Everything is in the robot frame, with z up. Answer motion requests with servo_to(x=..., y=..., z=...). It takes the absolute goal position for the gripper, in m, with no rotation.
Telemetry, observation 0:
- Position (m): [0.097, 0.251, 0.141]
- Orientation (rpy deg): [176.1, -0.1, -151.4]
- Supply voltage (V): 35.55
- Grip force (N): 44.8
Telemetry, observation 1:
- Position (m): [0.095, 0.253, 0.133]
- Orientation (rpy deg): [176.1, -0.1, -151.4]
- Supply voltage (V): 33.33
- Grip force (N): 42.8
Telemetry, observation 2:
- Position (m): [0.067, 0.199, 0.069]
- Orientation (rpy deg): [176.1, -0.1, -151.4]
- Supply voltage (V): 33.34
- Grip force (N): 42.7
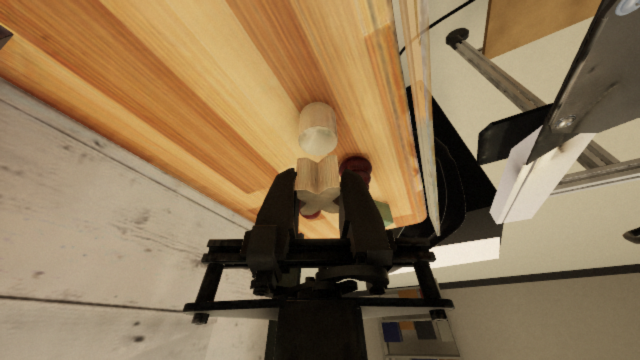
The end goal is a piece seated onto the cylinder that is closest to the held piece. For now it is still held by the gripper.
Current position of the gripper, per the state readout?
[0.067, 0.199, 0.069]
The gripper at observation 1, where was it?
[0.095, 0.253, 0.133]
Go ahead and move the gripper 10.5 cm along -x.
servo_to(x=-0.038, y=0.199, z=0.069)
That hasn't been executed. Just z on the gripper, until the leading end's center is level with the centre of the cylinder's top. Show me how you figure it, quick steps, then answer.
Now at [0.067, 0.199, 0.069]
Move by [0.000, 0.000, -0.029]
x: 0.067 + 0.000 = 0.067
y: 0.199 + 0.000 = 0.199
z: 0.069 - 0.029 = 0.040
=> servo_to(x=0.067, y=0.199, z=0.040)
